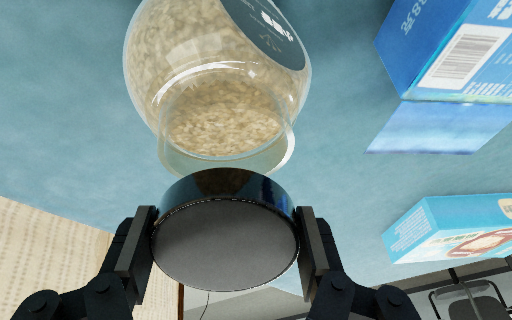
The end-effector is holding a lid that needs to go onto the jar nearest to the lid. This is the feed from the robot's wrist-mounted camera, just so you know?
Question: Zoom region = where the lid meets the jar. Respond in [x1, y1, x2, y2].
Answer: [160, 30, 440, 310]
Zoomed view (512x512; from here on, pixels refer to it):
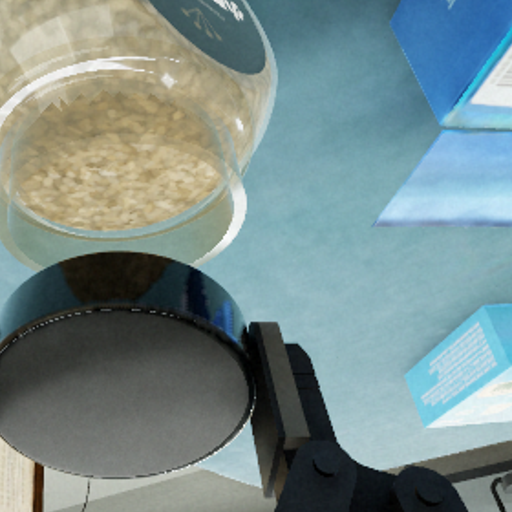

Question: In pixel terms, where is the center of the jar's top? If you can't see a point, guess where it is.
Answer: (123, 223)

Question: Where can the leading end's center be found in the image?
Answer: (123, 347)

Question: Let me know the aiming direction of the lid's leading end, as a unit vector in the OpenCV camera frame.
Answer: [-0.04, -0.60, 0.80]

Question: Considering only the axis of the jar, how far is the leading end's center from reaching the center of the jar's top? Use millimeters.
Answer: 20.0 mm

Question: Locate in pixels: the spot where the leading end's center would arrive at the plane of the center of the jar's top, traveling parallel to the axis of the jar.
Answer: (118, 283)

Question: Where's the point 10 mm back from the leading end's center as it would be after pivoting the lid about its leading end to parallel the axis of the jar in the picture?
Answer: (125, 383)

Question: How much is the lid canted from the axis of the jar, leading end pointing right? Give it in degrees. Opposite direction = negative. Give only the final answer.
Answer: 4.7

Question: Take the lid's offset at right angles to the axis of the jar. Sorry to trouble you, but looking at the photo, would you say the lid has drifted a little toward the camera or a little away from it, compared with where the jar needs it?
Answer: away

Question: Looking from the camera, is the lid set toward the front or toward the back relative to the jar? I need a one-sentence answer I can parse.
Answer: It is set toward the back.

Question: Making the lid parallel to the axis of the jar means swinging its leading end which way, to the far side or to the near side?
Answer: near side

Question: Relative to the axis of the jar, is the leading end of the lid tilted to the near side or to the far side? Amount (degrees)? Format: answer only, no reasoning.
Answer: far side, 17.8°
